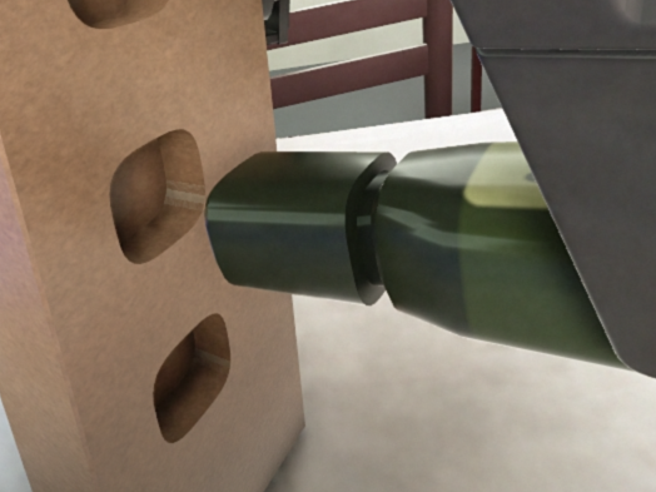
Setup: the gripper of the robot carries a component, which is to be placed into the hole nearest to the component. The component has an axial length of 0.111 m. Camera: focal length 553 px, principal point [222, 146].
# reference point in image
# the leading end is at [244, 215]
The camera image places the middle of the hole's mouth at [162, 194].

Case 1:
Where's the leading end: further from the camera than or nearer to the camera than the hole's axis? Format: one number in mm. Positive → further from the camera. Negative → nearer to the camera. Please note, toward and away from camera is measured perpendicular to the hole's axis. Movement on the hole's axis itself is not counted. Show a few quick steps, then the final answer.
Leading end at [244, 215], hole at [162, 194]
Gap along the axis ≈ 17.8 mm
Pushed straight in, it lands at [166, 199]
Its miss has a component of 5.4 px further from the camera
Scale that way ≈ 3.37 px/mm
Offset = 5.4 / 3.37 = 1.6 mm
Final answer: 1.6
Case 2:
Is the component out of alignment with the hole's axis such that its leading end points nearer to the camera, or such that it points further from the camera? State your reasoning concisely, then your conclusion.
Leading end at [244, 215]
30 mm back along its center line: [415, 229]
If it were straight, that would be at [418, 249]
The difference has a component of 4.6 px nearer to the camera
At about 1.92 px/mm, that's 4.6 / 1.92 = 2.4 mm
Its rear end leans asin(2.4 / 30) = 5° that way, so its leading end points further from the camera
Final answer: Further
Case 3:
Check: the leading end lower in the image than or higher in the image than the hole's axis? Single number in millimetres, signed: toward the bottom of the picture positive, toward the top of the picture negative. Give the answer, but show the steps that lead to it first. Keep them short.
Leading end at [244, 215], hole at [162, 194]
Gap along the axis ≈ 17.8 mm
Pushed straight in, it lands at [166, 199]
Its miss has a component of 4.0 px toward the bottom of the picture
Scale that way ≈ 5.23 px/mm
Offset = 4.0 / 5.23 = 0.8 mm
Final answer: 0.8
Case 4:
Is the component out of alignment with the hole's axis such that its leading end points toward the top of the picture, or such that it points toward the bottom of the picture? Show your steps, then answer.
Leading end at [244, 215]
30 mm back along its center line: [415, 229]
If it were straight, that would be at [418, 249]
The difference has a component of 19.8 px toward the top of the picture
At about 7.07 px/mm, that's 19.8 / 7.07 = 2.8 mm
Its rear end leans asin(2.8 / 30) = 5° that way, so its leading end points toward the bottom of the picture
Final answer: Down
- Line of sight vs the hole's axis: 50 degrees
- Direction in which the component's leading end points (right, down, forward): [-0.78, 0.01, 0.63]
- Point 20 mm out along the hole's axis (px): [250, 211]
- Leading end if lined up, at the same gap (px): [240, 209]
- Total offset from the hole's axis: 1.8 mm
